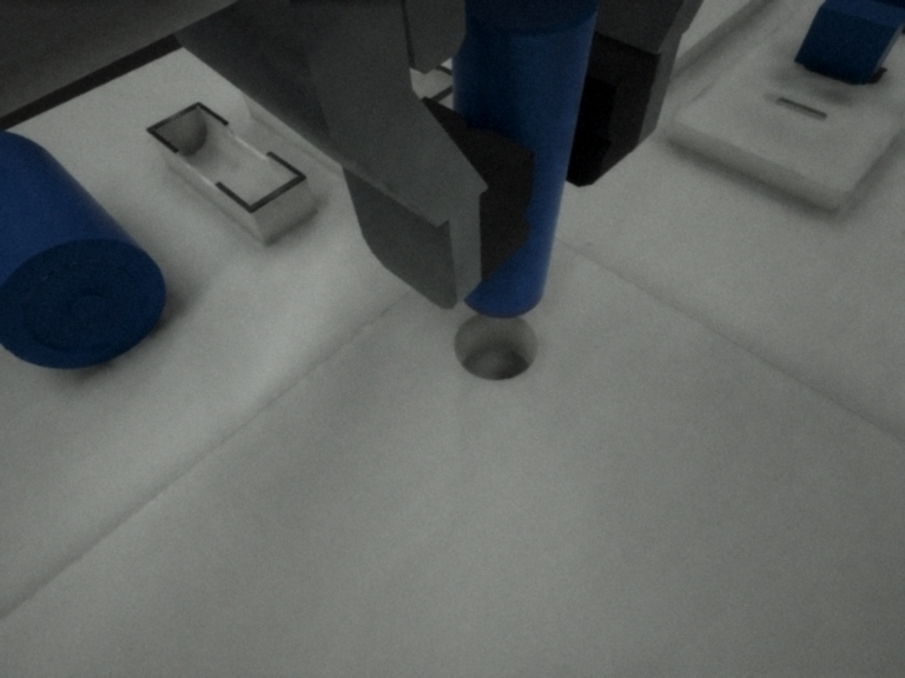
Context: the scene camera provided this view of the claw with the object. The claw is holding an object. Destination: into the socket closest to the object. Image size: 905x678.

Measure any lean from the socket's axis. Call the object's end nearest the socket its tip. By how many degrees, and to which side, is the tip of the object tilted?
2° to the left

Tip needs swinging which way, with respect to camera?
Toward the camera.

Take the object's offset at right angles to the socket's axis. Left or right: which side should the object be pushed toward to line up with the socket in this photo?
left

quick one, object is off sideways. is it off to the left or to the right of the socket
to the right

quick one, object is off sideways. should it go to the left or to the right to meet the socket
to the left

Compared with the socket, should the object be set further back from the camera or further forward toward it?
Further forward
